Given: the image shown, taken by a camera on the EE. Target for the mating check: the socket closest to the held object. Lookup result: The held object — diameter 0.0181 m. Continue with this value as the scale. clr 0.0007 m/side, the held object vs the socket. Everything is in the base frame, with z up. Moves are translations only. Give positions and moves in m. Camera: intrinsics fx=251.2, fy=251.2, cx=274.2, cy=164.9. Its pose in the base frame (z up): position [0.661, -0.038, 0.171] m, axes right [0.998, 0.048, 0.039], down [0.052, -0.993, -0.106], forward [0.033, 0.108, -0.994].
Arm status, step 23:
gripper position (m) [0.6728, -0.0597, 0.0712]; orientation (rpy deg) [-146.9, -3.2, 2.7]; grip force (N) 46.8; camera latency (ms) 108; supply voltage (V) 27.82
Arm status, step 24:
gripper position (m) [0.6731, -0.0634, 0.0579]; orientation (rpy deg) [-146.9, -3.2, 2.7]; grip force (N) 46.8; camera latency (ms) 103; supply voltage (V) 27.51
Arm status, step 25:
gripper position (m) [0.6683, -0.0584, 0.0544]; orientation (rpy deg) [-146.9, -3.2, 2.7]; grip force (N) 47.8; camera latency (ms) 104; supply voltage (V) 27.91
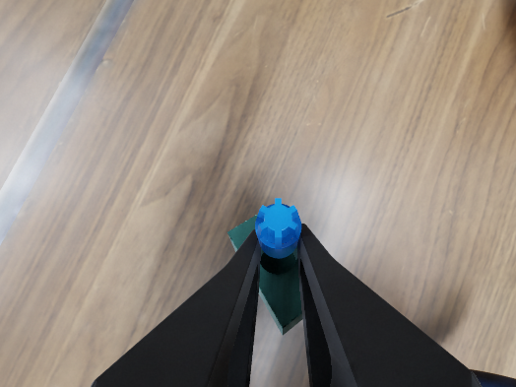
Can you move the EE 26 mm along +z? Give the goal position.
[0.6683, -0.0584, 0.0804]
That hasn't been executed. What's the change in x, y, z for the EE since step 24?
[-0.0048, 0.0050, -0.0035]
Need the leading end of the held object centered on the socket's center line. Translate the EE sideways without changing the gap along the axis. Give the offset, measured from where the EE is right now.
[-0.0005, -0.0022, 0.0013]
